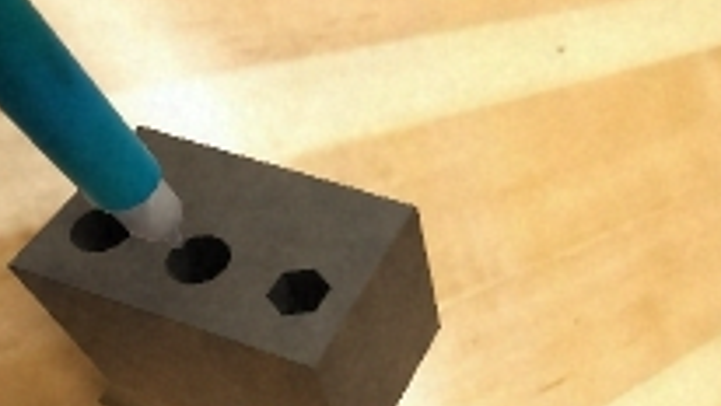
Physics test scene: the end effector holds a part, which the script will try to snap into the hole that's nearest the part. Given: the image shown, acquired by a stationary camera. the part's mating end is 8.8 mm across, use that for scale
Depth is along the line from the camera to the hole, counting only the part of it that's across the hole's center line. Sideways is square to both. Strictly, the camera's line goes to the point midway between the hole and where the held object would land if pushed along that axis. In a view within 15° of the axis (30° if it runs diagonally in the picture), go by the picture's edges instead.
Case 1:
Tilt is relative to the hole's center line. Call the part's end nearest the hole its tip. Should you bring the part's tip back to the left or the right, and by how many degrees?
The left, 8.5°
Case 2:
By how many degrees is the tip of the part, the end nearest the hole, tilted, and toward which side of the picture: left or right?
8.5° to the right
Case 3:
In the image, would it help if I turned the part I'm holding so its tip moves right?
No
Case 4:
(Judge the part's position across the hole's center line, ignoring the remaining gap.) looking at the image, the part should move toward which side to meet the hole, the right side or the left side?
the right side
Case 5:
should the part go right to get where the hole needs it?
yes
